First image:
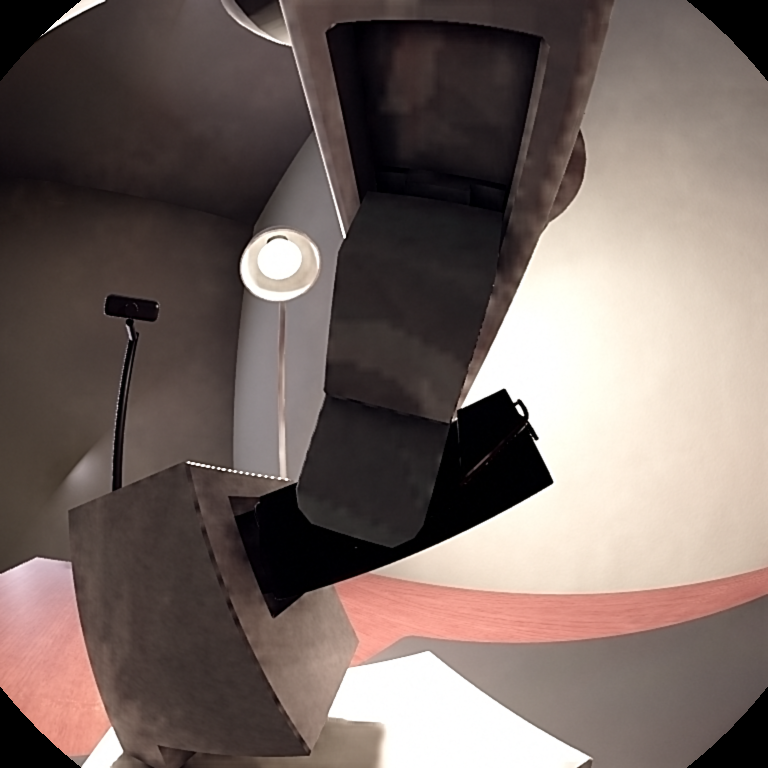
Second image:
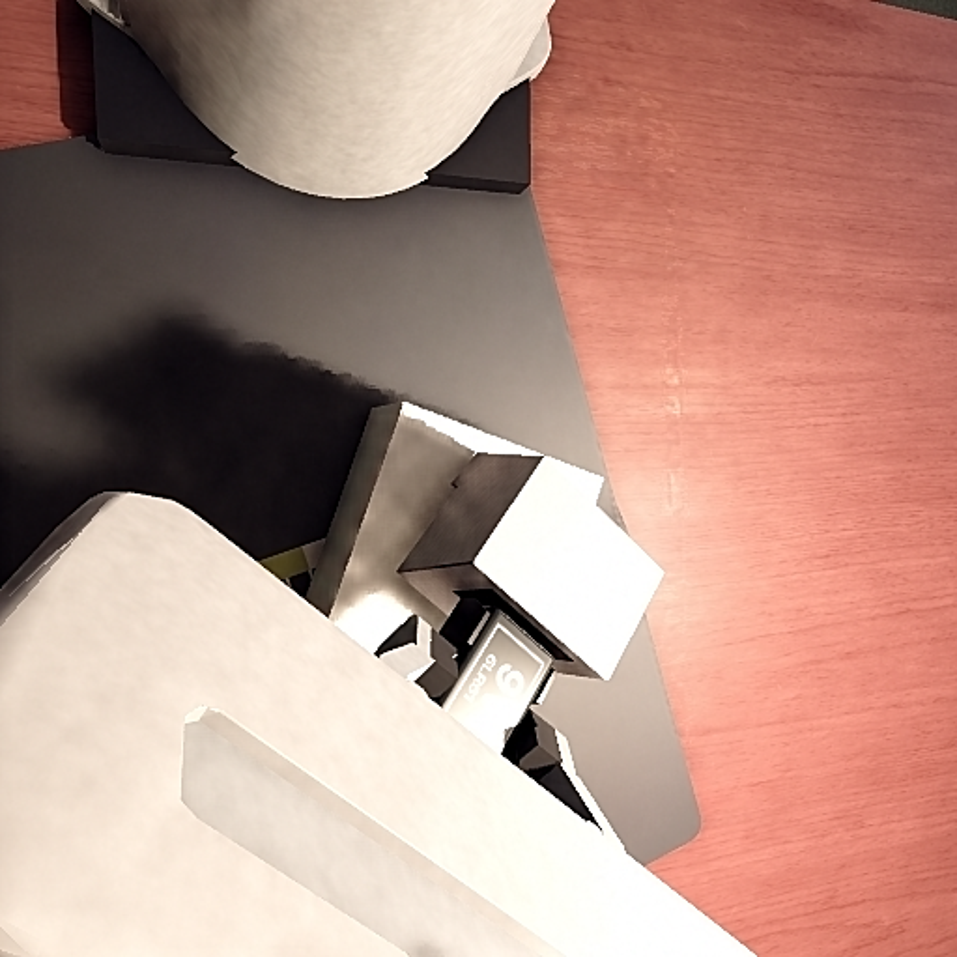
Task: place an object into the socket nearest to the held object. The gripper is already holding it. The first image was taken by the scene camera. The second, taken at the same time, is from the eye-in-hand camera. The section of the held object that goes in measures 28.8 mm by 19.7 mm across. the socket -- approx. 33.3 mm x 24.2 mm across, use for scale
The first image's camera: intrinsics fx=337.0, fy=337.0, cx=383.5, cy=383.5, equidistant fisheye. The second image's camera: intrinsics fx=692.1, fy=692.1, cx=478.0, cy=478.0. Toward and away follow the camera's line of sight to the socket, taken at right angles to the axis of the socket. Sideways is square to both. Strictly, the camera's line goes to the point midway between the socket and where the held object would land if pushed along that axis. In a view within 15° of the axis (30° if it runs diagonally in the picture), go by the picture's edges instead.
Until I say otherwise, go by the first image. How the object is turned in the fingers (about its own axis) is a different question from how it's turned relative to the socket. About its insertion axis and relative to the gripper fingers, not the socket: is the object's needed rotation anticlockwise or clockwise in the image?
anticlockwise

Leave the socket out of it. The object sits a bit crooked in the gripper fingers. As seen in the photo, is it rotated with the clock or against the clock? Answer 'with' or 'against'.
with

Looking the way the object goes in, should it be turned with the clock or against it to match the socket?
Against it

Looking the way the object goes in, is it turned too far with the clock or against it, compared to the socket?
With it
